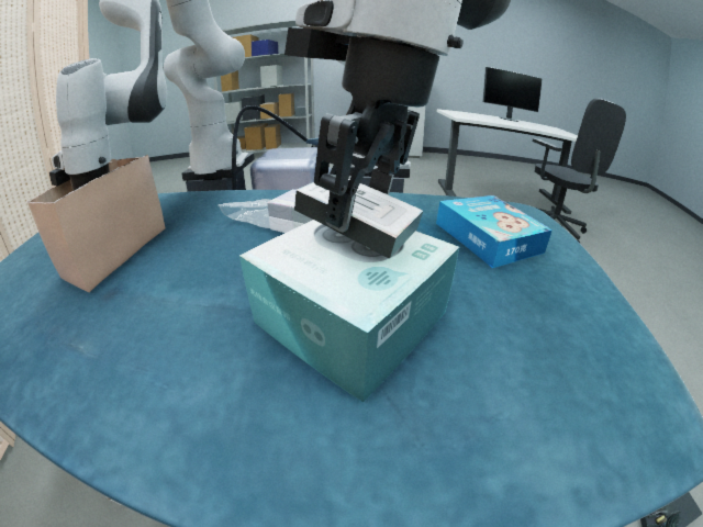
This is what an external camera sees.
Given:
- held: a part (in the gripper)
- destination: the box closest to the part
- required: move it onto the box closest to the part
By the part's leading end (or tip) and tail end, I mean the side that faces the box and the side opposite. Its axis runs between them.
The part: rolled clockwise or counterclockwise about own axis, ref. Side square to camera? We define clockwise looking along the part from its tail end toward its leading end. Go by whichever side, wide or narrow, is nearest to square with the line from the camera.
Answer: Clockwise

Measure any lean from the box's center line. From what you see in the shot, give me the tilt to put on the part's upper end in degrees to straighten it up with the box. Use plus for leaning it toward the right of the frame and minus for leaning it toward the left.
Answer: -10°

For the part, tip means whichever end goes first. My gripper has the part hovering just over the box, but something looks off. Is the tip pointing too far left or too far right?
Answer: Too far left.

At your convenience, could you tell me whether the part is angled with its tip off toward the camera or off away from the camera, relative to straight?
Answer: Away

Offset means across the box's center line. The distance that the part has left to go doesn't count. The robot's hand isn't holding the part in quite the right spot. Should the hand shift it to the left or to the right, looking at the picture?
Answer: It should shift it to the left.

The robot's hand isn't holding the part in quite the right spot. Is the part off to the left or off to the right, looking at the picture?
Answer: It's off to the right.

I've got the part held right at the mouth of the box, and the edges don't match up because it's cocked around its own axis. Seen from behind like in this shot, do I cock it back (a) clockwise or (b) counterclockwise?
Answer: a

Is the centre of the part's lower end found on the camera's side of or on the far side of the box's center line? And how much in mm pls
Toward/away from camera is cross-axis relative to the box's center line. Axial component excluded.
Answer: Far side, 20.7 mm

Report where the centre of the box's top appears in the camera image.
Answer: [352, 250]

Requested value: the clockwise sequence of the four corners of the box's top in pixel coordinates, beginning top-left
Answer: [238, 255], [343, 205], [460, 246], [368, 333]

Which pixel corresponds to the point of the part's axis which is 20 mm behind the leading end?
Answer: [360, 202]

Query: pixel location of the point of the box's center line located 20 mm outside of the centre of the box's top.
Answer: [352, 232]

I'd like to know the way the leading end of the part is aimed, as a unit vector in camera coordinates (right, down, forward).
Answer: [-0.18, 0.78, 0.61]

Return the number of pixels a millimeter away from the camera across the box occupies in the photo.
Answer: 0.5

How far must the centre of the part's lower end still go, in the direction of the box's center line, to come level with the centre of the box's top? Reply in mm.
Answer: 23.7 mm

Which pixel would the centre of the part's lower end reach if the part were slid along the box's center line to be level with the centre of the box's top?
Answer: [356, 240]

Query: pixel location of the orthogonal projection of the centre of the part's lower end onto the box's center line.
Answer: [352, 228]
